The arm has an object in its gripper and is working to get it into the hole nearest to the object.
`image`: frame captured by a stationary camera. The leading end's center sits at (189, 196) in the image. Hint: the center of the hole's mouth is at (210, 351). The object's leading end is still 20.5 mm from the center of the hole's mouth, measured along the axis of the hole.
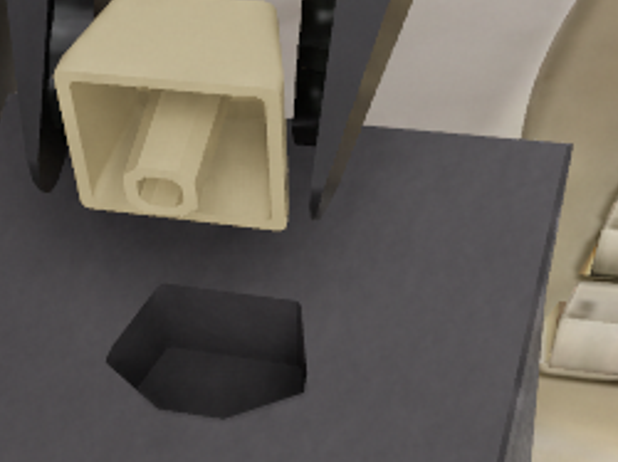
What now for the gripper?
Tilt the object's rear end 3.2° to the far side, pivoting on its leading end. Move the object 0.0006 m right and 0.0008 m to the near side. Then guide it straight in.
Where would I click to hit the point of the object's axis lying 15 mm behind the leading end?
(174, 69)
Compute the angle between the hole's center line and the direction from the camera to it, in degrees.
36.8°
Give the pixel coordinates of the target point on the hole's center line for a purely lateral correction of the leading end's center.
(197, 202)
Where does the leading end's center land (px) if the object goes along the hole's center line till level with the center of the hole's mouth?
(203, 345)
